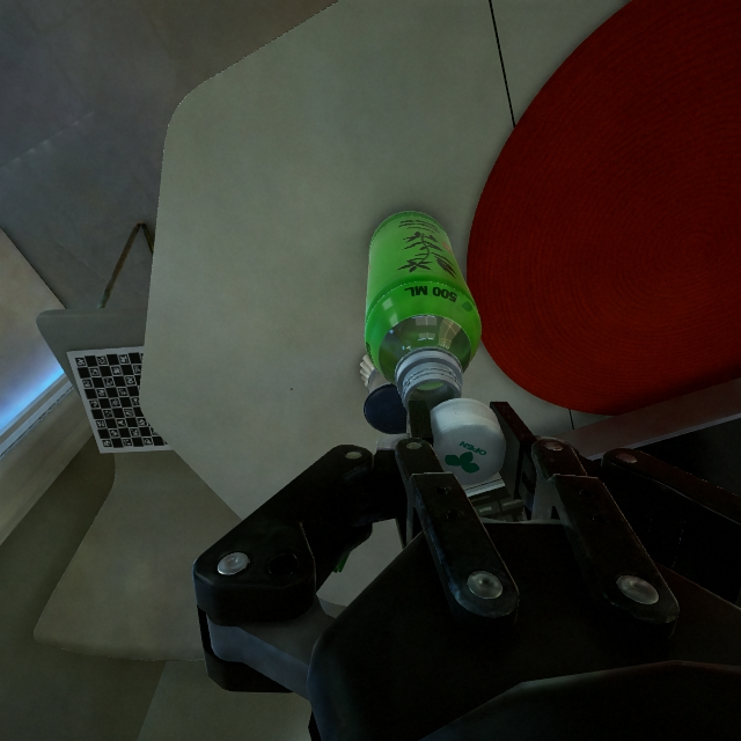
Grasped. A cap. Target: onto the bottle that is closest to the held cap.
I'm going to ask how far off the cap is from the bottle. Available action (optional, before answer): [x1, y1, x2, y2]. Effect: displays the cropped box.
[330, 330, 510, 510]
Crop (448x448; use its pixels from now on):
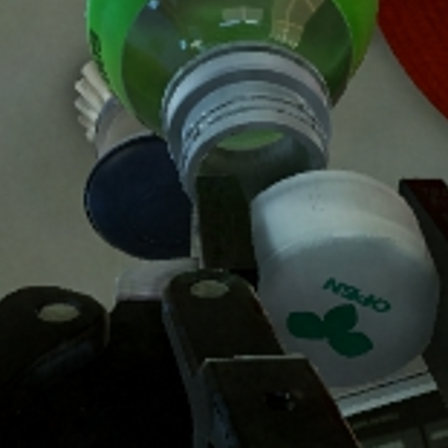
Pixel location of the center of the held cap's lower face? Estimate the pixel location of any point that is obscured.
(322, 245)
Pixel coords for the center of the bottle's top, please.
(256, 178)
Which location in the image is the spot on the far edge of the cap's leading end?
(335, 316)
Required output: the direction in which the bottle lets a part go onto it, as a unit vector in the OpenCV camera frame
[0.02, -0.57, 0.82]
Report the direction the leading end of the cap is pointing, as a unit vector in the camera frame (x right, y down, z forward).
[0.03, -0.48, 0.88]
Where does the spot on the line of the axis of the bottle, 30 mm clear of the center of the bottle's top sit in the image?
(275, 302)
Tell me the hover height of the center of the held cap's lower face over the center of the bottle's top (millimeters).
21.2 mm
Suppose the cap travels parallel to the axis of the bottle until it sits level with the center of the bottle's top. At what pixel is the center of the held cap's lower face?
(304, 162)
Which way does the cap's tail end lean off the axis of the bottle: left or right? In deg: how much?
Right, 1°
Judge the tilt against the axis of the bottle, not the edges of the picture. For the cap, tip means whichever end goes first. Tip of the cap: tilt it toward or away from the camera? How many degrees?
Toward, 6°
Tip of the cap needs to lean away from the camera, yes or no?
No
